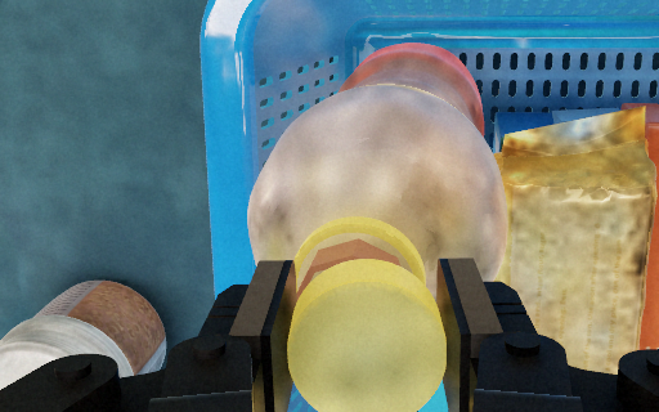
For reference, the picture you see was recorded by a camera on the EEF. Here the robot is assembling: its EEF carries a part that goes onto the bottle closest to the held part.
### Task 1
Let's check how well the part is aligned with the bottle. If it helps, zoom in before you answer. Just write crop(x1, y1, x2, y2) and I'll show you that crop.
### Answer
crop(180, 102, 490, 412)
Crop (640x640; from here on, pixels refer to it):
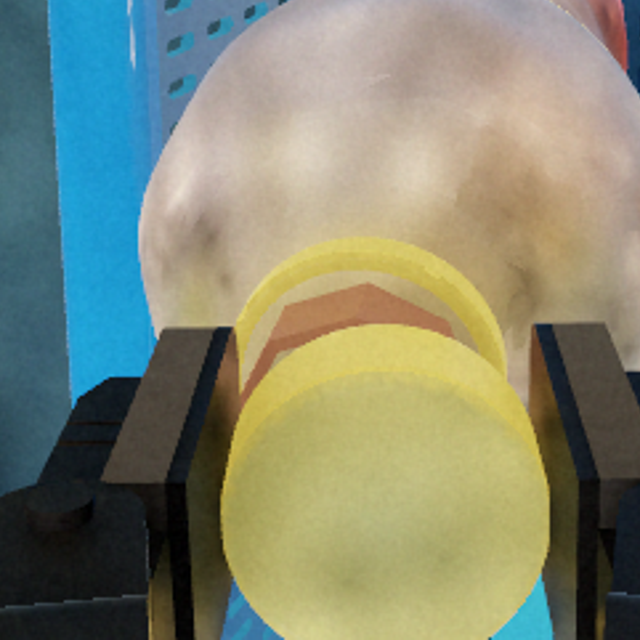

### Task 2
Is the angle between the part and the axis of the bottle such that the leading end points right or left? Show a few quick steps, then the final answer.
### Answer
Leading end at (383, 464)
10 mm back along its center line: (385, 510)
If it were straight, that would be at (370, 514)
The difference has a component of 12.6 px right
At about 11.16 px/mm, that's 12.6 / 11.16 = 1.1 mm
Its rear end leans asin(1.1 / 10) = 6° that way, so its leading end points left
Answer: Left

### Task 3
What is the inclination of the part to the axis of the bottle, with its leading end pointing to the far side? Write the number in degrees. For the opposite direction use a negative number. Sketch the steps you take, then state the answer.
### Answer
Leading end at (383, 464)
10 mm back along its center line: (385, 510)
If it were straight, that would be at (370, 514)
The difference has a component of 7.4 px to the near side
At about 9.85 px/mm, that's 7.4 / 9.85 = 0.8 mm
Its rear end leans asin(0.8 / 10) = 5° that way, so its leading end points to the far side
Answer: 5
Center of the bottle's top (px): (348, 430)
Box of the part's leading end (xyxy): [231, 319, 537, 601]
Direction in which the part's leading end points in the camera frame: [0.03, -0.27, 0.96]
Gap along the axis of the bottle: 5.7 mm
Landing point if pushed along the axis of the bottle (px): (390, 438)
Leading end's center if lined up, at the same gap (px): (340, 455)
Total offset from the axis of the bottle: 4.2 mm
